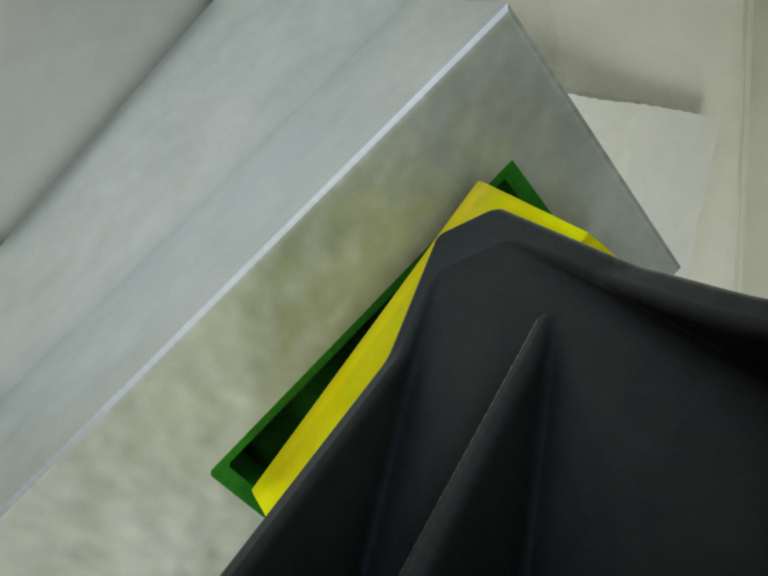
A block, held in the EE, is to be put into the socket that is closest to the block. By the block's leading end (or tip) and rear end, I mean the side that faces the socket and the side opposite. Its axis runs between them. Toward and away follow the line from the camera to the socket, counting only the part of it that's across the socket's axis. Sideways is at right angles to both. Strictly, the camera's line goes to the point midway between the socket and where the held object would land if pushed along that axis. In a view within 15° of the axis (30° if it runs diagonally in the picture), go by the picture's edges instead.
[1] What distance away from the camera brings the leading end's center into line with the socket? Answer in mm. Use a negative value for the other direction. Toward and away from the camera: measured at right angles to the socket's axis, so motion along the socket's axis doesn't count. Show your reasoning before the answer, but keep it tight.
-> Leading end at [425, 380], socket at [427, 380]
Gap along the axis ≈ 2.6 mm
Pushed straight in, it lands at [419, 374]
Its miss has a component of 9.7 px nearer to the camera
Scale that way ≈ 4.78 px/mm
Offset = 9.7 / 4.78 = 2.0 mm
=> 2.0
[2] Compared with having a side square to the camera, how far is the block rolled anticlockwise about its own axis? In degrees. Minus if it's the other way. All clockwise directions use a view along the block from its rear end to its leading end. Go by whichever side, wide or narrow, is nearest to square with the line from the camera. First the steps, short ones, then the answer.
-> Across its leading end, its midline runs from [316, 528] to [534, 233]
Square to the camera, that would run from [310, 525] to [539, 238]
So it's rolled about 3° anticlockwise
=> 3
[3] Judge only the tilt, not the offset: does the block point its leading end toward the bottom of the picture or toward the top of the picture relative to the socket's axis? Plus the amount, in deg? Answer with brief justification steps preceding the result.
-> Leading end at [425, 380]
10 mm back along its center line: [454, 403]
If it were straight, that would be at [454, 404]
The difference has a component of 1.0 px toward the top of the picture
At about 6.34 px/mm, that's 1.0 / 6.34 = 0.2 mm
Its rear end leans asin(0.2 / 10) = 1° that way, so its leading end points toward the bottom of the picture
=> Down, 1 degree
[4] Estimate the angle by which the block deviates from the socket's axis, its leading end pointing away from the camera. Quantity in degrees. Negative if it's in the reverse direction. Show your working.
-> If it were straight, the block would be seen about 36° from end-on
It's seen about 35° from end-on
Its rear end leans 36 - 35 = 1° nearer to the camera, so its leading end points further from the camera
=> 1
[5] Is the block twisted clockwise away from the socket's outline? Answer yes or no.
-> No
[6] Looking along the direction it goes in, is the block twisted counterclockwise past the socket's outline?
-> Yes.
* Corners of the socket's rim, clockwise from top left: [504, 178], [601, 307], [354, 567], [225, 463]
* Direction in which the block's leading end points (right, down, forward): [-0.41, -0.27, 0.87]
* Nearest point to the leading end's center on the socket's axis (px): [433, 386]
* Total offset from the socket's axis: 2.0 mm
